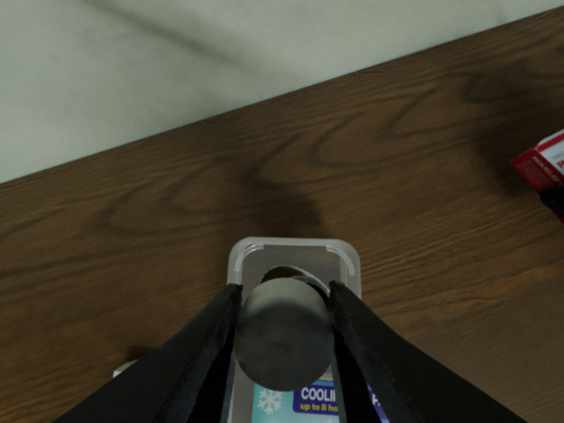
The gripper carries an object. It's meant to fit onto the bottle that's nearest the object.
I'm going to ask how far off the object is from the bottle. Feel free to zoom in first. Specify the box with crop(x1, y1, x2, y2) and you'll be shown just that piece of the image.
crop(180, 260, 340, 420)
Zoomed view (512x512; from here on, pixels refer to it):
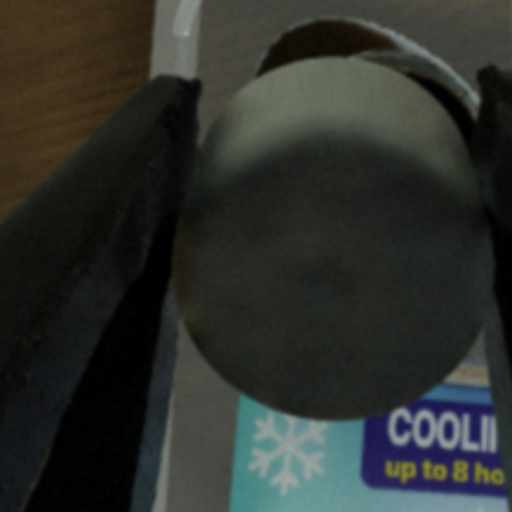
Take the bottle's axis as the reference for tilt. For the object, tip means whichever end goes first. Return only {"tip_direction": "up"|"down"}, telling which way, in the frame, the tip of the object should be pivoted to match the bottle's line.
{"tip_direction": "down"}
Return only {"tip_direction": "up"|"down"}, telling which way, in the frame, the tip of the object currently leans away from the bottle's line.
{"tip_direction": "up"}
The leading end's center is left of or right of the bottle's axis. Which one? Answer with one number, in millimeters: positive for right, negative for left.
-7.9
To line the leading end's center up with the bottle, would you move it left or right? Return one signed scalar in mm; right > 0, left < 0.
7.9
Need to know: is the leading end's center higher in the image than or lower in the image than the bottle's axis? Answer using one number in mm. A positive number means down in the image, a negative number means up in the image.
-0.3
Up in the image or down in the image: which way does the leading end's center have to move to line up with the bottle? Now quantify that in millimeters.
Down, 0.3 mm
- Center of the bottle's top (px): [394, 166]
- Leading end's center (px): [333, 190]
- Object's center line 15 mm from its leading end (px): [332, 277]
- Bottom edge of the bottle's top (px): [396, 270]
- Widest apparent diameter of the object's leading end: 279 px
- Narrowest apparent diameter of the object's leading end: 262 px
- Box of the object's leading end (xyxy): [194, 56, 473, 319]
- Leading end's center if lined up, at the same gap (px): [406, 193]
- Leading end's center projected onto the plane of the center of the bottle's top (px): [334, 164]
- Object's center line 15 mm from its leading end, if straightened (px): [333, 218]
